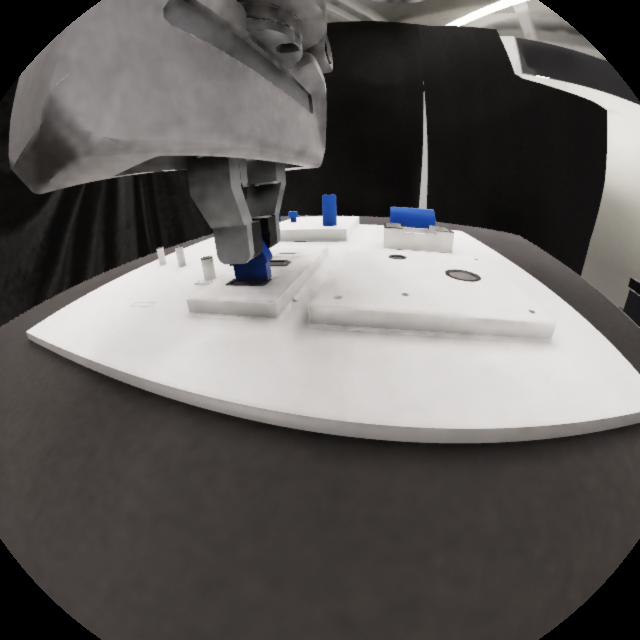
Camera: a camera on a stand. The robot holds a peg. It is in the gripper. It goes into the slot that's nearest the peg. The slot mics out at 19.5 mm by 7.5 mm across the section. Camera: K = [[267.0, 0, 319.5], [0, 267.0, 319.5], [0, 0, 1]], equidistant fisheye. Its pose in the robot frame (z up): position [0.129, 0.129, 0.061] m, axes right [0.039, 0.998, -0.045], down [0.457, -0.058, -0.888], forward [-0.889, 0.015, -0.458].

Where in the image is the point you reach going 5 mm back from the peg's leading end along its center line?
(252, 270)
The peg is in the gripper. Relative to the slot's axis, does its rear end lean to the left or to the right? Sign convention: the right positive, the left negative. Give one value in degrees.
-2
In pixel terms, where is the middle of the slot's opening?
(248, 281)
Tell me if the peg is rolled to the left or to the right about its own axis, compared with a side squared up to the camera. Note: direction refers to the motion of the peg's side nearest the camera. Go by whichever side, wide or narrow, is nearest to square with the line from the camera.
Left
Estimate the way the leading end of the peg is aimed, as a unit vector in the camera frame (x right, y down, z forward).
[0.08, 0.88, 0.46]
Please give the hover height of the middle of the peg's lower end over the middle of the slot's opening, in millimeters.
0.8 mm
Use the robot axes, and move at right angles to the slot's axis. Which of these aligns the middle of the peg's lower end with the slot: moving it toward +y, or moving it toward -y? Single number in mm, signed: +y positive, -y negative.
-3.1
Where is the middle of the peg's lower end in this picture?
(253, 279)
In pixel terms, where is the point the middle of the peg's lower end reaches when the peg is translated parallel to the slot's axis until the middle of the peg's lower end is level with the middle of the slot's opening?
(254, 280)
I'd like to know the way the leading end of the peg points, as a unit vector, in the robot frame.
[0.00, 0.03, -1.00]
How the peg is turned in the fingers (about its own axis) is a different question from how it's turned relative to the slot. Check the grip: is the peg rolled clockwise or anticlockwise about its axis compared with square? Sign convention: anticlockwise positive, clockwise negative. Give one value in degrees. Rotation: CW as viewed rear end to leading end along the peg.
5
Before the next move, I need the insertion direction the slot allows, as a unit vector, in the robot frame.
[0.00, 0.00, -1.00]
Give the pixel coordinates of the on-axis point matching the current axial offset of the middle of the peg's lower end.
(247, 280)
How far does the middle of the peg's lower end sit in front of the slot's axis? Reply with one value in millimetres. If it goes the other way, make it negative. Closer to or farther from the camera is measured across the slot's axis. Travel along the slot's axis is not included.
-0.3
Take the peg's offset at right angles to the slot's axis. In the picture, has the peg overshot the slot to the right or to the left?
It has overshot to the right.
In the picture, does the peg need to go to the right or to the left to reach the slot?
It needs to go to the left.
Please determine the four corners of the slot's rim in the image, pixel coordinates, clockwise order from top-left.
(229, 284), (236, 279), (267, 279), (261, 284)
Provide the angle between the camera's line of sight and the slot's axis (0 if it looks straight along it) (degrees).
73°
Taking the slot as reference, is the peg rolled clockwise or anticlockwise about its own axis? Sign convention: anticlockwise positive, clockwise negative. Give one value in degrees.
4
